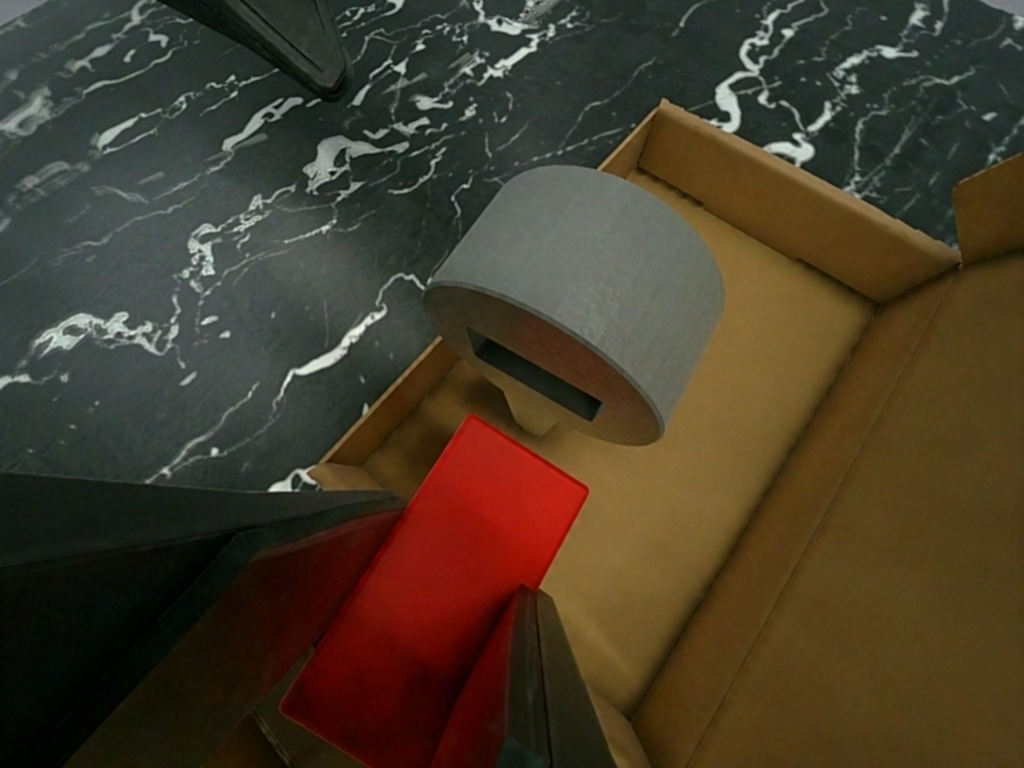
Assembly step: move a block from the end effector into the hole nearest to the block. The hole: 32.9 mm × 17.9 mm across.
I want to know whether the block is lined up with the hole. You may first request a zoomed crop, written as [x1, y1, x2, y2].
[260, 188, 840, 768]
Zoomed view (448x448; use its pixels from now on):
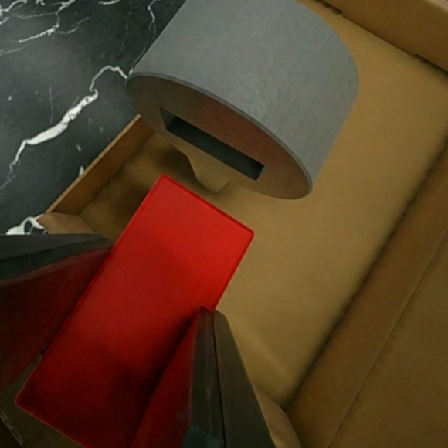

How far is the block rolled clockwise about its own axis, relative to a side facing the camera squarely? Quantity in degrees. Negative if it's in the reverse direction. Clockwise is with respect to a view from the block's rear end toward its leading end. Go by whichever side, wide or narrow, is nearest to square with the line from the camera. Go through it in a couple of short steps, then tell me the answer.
Across its leading end, its midline runs from (161, 174) to (249, 230)
Square to the camera, that would run from (162, 175) to (251, 230)
So it's rolled about 8° clockwise
So: 8

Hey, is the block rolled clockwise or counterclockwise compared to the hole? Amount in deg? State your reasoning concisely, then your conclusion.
Across its leading end, its midline runs from (161, 174) to (249, 230)
Matched to the hole, that would run from (162, 175) to (251, 230)
So it's rolled about 11° clockwise
So: Clockwise, 11°

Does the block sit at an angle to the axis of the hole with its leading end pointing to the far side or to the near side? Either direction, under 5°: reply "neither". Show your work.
Leading end at (205, 202)
50 mm back along its center line: (99, 379)
If it were straight, that would be at (98, 382)
The difference has a component of 3.2 px to the far side
At about 2.57 px/mm, that's 3.2 / 2.57 = 1.2 mm
Its rear end leans asin(1.2 / 50) = 1° that way, so its leading end points to the near side
So: neither

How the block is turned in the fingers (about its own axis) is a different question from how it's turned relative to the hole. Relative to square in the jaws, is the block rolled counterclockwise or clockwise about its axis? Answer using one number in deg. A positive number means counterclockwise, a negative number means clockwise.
-11
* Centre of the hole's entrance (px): (210, 146)
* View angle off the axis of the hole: 74°
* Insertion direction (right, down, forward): [0.52, -0.82, 0.24]
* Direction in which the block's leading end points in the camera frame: [0.52, -0.82, 0.21]

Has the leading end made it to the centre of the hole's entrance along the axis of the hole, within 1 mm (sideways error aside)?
No
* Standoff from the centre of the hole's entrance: 14.1 mm
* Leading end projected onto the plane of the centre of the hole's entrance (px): (230, 161)
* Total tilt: 1°
